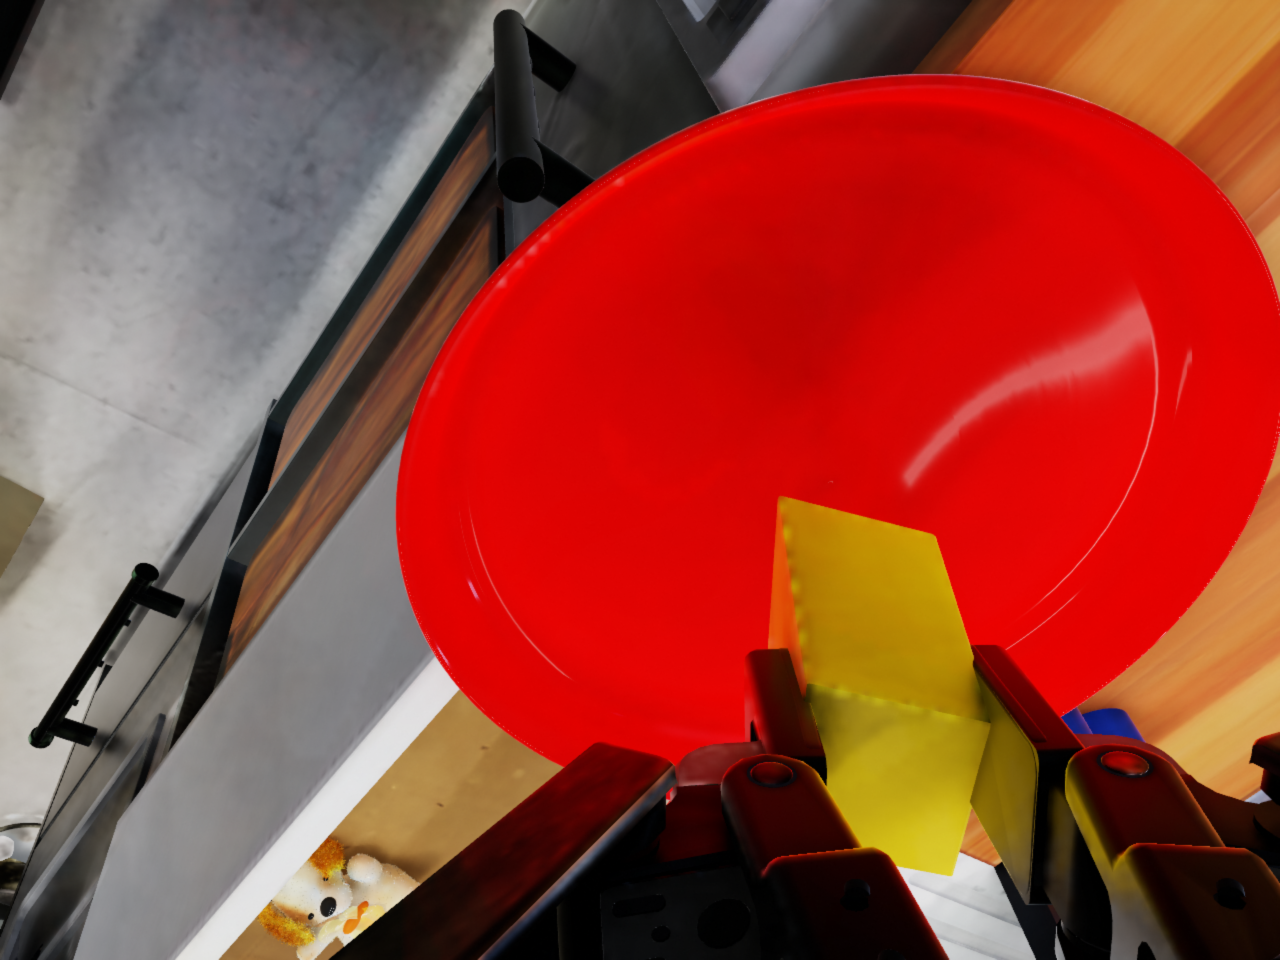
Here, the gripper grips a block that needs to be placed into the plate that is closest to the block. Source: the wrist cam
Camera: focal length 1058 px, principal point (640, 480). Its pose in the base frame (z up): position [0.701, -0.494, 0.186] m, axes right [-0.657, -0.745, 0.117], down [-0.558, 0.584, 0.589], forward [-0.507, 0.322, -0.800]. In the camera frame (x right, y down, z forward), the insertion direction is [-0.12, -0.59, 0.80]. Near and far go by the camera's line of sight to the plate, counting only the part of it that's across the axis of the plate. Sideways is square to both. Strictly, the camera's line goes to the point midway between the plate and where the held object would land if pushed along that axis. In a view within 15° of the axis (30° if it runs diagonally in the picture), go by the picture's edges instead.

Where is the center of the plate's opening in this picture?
(846, 530)
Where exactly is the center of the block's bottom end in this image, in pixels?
(847, 597)
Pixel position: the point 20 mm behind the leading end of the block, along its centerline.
(865, 685)
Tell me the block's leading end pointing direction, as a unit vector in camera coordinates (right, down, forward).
[0.01, -0.62, 0.78]
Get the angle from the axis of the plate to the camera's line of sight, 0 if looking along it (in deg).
43
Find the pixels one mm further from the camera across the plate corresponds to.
3.6
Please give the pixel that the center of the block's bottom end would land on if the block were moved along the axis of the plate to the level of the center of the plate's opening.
(804, 492)
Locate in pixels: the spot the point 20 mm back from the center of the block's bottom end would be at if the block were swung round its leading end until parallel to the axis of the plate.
(880, 681)
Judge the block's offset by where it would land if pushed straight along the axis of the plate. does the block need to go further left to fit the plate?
no
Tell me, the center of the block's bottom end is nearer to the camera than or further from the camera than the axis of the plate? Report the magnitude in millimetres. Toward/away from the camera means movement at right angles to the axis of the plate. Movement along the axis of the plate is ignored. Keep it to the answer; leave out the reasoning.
13.7 mm nearer
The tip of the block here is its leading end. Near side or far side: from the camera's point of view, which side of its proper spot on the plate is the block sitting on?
Near side
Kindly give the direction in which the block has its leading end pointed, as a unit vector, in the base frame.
[-0.05, -0.12, -0.99]
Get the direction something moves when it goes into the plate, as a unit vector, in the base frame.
[0.00, 0.00, -1.00]
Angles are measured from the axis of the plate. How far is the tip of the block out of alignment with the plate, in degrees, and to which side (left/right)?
7 degrees, right
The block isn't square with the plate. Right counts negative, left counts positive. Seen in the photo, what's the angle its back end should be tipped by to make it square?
-7°
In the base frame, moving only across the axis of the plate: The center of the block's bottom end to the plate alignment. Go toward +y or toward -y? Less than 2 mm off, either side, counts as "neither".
neither
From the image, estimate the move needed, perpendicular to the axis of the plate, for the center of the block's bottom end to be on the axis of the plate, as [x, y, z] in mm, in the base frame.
[-14.5, -0.3, 0.0]
